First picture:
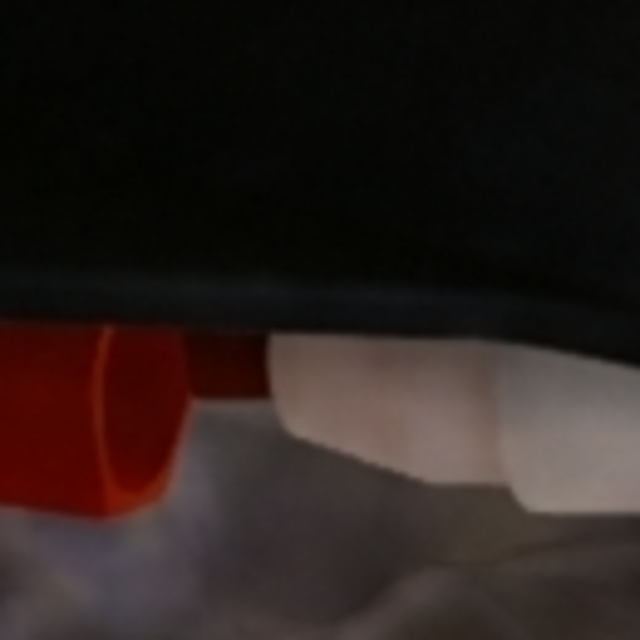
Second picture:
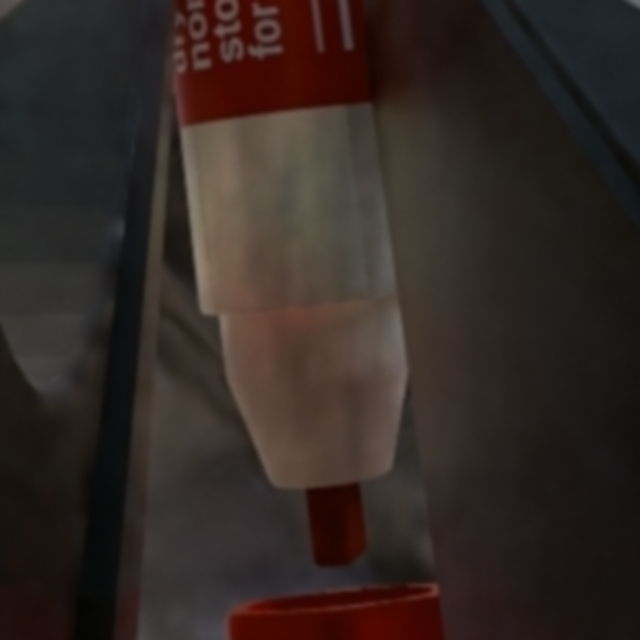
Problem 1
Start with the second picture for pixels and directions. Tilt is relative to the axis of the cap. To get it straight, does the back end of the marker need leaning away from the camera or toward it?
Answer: Away from the camera
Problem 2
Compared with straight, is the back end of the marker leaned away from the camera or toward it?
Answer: Toward the camera
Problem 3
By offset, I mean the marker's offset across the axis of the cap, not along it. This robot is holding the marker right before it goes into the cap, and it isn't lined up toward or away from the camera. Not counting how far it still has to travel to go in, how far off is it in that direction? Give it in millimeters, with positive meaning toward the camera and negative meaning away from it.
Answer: +2 mm
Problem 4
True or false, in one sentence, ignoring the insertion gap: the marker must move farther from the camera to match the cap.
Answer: True, it must move farther from the camera.
